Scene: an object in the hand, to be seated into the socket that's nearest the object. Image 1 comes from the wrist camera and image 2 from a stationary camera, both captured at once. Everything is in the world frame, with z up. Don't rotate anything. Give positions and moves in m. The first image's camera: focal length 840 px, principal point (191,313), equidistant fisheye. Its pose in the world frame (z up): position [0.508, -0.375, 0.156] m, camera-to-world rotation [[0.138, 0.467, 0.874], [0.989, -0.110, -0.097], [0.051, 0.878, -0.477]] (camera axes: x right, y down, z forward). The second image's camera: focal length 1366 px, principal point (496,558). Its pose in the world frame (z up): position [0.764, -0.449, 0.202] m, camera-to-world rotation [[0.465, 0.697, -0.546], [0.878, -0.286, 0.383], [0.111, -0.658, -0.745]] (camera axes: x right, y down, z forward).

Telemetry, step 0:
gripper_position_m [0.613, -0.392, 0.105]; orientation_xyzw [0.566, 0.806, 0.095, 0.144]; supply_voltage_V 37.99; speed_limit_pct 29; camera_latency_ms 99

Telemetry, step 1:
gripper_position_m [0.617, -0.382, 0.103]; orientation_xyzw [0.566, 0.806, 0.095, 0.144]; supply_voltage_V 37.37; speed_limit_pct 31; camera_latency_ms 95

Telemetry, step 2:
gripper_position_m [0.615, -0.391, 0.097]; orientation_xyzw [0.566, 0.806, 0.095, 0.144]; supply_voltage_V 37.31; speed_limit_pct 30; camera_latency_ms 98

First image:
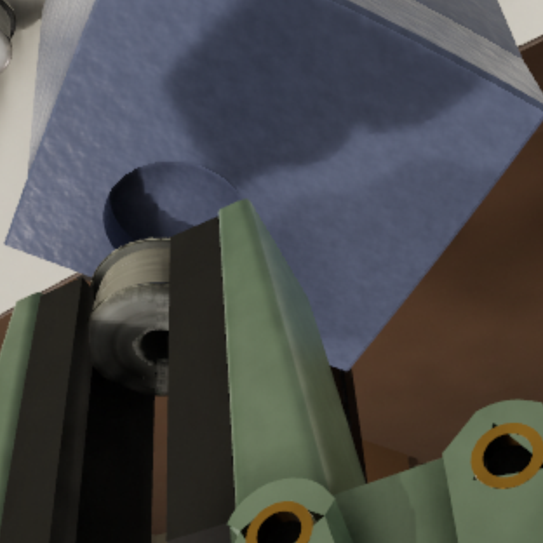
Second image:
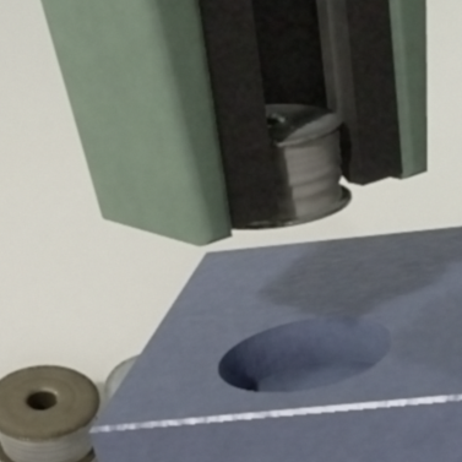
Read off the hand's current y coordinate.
-0.391

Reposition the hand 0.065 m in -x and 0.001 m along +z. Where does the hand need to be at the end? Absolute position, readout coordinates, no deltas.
[0.550, -0.391, 0.098]

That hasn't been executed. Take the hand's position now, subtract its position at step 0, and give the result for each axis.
[0.002, 0.001, -0.008]
